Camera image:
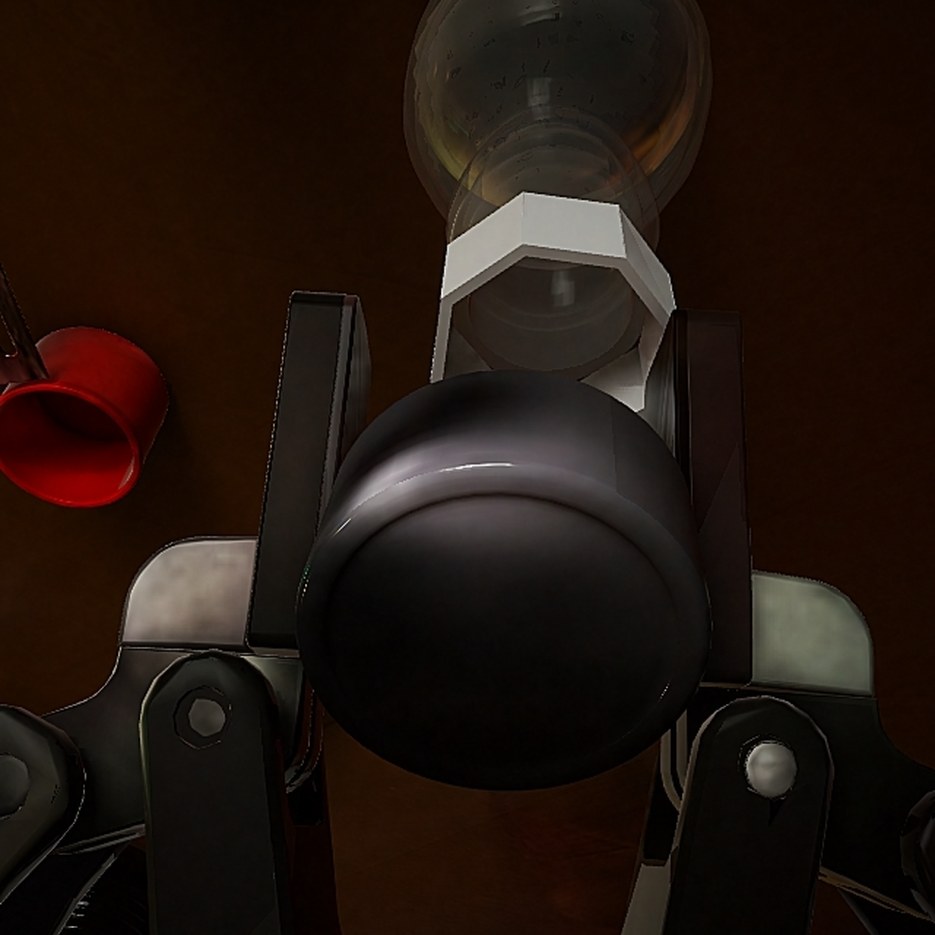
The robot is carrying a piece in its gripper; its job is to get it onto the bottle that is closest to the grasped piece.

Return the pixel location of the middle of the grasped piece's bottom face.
x=508, y=528

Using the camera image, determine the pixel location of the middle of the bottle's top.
x=551, y=357

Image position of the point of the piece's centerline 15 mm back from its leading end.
x=501, y=630

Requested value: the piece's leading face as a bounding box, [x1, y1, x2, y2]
[331, 364, 690, 665]

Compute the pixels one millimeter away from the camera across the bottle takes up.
7.1

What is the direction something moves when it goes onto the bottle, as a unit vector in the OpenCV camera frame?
[0.05, -0.62, 0.78]

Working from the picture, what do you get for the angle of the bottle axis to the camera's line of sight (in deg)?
32°

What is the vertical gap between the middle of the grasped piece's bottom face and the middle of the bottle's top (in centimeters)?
3.1 cm

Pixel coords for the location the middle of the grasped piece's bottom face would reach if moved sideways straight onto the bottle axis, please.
x=556, y=531

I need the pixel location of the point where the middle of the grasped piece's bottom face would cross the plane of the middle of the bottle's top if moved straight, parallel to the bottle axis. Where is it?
x=512, y=355

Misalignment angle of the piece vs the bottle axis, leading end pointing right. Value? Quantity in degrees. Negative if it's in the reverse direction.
+1

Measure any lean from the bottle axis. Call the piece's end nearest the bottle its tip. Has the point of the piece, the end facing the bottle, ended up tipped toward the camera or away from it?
Away from it

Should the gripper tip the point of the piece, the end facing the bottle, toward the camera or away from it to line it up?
Toward the camera
